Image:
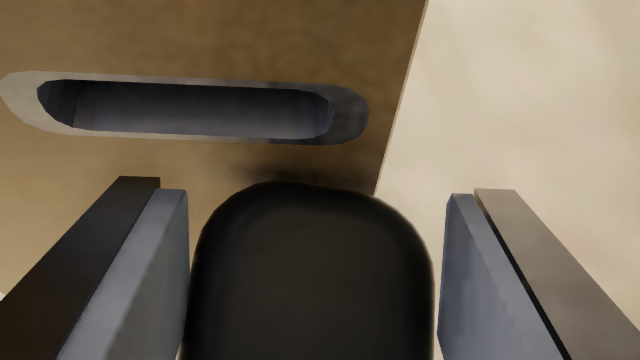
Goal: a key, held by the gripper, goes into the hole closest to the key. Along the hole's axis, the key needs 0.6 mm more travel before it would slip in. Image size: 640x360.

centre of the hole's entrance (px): (188, 111)
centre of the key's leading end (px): (323, 191)
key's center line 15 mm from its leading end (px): (311, 318)
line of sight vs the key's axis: 66 deg
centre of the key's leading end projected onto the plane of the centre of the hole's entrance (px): (323, 186)
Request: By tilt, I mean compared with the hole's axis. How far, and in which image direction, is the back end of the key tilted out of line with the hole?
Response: 4° to the left
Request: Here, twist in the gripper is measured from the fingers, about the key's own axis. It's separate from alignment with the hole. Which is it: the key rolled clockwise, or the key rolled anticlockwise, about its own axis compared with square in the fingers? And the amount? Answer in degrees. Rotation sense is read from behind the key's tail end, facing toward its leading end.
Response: clockwise, 12 deg
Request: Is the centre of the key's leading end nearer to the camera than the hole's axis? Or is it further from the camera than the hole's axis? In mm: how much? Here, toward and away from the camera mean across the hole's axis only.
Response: further, 15.7 mm
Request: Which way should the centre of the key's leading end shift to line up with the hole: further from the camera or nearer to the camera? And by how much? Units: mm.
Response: nearer, 15.7 mm
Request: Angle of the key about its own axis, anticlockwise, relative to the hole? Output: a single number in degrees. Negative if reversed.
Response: -11
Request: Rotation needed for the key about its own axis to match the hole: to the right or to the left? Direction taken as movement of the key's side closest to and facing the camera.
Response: left
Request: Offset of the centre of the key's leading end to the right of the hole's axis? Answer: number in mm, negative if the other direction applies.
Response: +14.7
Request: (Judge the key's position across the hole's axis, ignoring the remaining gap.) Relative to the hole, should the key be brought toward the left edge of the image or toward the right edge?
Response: It should be brought toward the left edge.
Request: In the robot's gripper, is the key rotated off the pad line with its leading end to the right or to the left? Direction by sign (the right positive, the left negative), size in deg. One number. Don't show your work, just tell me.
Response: +4
